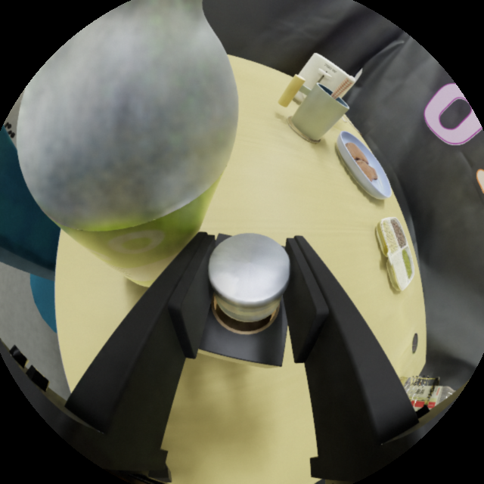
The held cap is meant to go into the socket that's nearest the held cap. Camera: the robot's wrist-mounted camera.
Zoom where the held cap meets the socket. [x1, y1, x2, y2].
[170, 240, 310, 380]
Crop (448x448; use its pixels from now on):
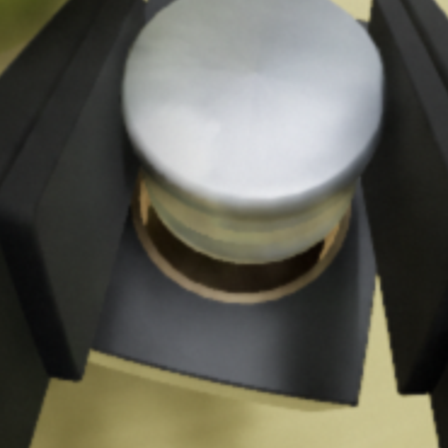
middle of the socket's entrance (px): (242, 195)
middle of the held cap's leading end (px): (250, 164)
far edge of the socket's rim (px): (258, 110)
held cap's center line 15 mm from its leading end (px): (253, 109)
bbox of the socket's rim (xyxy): [141, 109, 341, 293]
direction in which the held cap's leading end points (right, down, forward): [0.01, 0.64, 0.77]
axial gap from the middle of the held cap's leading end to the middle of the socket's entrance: 15.8 mm
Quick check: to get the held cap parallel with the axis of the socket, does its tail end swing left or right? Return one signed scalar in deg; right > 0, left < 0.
3
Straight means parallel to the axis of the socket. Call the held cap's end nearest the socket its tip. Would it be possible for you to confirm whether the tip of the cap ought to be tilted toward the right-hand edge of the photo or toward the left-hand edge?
It ought to be tilted toward the left-hand edge.
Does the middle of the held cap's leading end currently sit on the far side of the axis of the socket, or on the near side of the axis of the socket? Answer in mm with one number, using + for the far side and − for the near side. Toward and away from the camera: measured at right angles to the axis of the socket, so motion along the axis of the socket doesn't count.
-1.6
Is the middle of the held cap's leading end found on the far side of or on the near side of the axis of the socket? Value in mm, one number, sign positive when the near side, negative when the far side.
1.6
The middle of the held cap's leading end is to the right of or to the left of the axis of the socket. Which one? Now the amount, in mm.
0.3 mm right
